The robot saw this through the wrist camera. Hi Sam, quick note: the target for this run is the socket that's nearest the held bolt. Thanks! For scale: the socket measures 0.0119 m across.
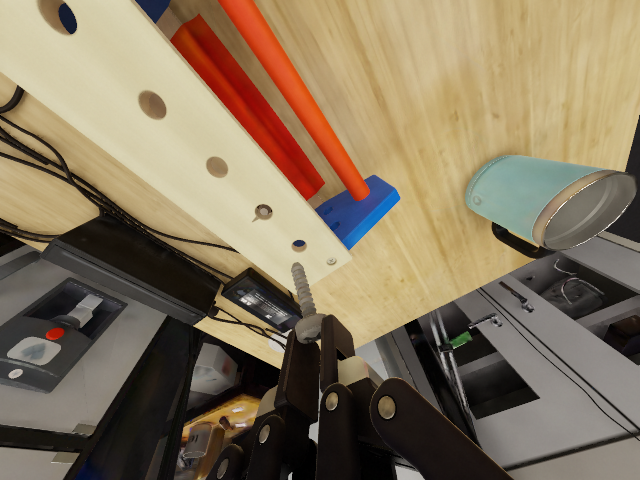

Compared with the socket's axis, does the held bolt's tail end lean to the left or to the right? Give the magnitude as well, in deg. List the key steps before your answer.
Leading end at (296, 264)
50 mm back along its center line: (316, 337)
If it were straight, that would be at (298, 329)
The difference has a component of 17.9 px to the right
At about 1.96 px/mm, that's 17.9 / 1.96 = 9.1 mm
Its tail end leans asin(9.1 / 50) = 10° that way, so its leading end points to the left
=> 10° right

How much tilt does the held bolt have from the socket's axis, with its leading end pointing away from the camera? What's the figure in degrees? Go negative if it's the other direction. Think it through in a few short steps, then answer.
If it were straight, the held bolt would be seen about 39° from end-on
It's seen about 53° from end-on
Its tail end leans 53 - 39 = 14° further from the camera, so its leading end points nearer to the camera
=> -14

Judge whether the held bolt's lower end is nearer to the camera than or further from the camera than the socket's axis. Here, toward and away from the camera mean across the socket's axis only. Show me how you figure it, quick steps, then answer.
Leading end at (296, 264), socket at (299, 246)
Gap along the axis ≈ 27.9 mm
Pushed straight in, it lands at (295, 243)
Its miss has a component of 3.3 px nearer to the camera
Scale that way ≈ 1.0 px/mm
Offset = 3.3 / 1.0 = 3.3 mm
=> nearer

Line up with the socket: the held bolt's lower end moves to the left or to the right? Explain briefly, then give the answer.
Leading end at (296, 264), socket at (299, 246)
Gap along the axis ≈ 27.9 mm
Pushed straight in, it lands at (295, 243)
Its miss has a component of 3.7 px to the left
Scale that way ≈ 1.21 px/mm
Offset = 3.7 / 1.21 = 3.1 mm
=> right

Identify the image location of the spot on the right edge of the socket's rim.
(306, 246)

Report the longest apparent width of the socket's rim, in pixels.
15

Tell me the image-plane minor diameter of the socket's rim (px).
12

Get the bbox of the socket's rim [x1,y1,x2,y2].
[291, 240, 306, 252]

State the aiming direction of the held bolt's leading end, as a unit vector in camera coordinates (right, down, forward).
[-0.30, -0.69, 0.66]

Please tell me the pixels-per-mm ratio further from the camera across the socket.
1.0

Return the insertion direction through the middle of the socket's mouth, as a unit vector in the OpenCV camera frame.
[-0.13, -0.53, 0.84]

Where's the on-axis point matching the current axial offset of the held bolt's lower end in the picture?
(300, 267)
